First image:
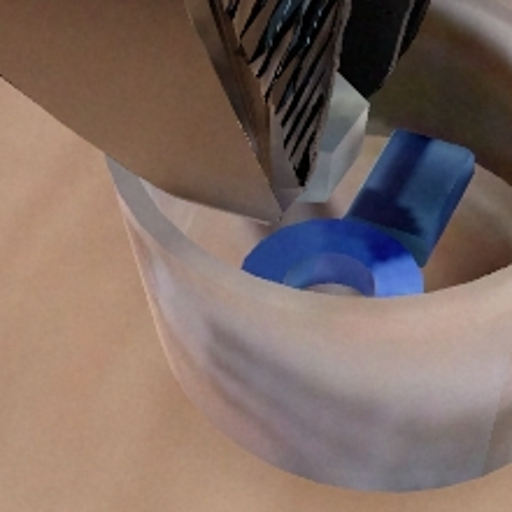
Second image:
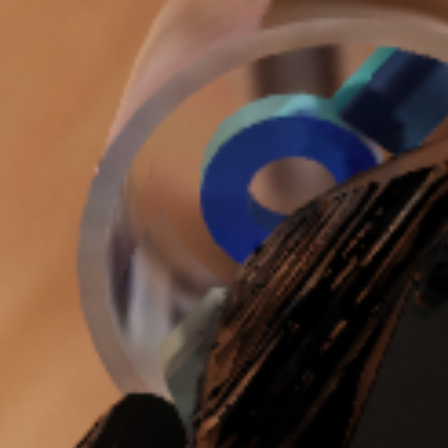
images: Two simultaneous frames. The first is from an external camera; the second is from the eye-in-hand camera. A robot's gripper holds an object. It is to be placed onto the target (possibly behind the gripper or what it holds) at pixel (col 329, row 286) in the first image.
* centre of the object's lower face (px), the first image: (277, 150)
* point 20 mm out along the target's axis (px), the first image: (329, 114)
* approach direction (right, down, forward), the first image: [0.05, 0.76, 0.65]
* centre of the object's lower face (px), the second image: (240, 353)
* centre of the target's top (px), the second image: (293, 198)
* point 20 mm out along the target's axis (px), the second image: (304, 325)
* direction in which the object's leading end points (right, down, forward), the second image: [-0.19, -0.40, 0.90]
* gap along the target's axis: 0.0198 m
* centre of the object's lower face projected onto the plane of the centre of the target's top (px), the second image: (236, 225)
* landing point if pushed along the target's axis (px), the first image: (281, 319)
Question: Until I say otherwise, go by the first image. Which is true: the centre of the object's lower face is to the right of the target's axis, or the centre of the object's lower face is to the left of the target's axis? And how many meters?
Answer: left, 0.0041 m
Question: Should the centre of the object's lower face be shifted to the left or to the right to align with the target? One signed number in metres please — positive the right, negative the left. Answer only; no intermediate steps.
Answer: +0.0041
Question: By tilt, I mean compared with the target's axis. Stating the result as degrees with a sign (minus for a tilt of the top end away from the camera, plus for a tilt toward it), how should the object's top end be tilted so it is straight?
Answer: +2°
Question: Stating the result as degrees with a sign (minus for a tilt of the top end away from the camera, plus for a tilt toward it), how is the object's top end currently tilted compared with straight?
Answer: -2°
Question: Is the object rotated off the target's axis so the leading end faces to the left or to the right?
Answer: left
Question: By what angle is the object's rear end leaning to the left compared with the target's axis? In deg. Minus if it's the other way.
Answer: -6
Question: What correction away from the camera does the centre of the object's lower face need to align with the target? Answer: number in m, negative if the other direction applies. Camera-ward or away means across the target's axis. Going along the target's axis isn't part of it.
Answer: +0.0037
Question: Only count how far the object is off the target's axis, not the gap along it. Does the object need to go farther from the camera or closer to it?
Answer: Farther from the camera, by 3.7 mm.
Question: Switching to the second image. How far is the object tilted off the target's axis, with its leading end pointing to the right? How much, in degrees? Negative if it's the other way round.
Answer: -7
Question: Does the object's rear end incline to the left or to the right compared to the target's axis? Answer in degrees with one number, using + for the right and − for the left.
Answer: +7
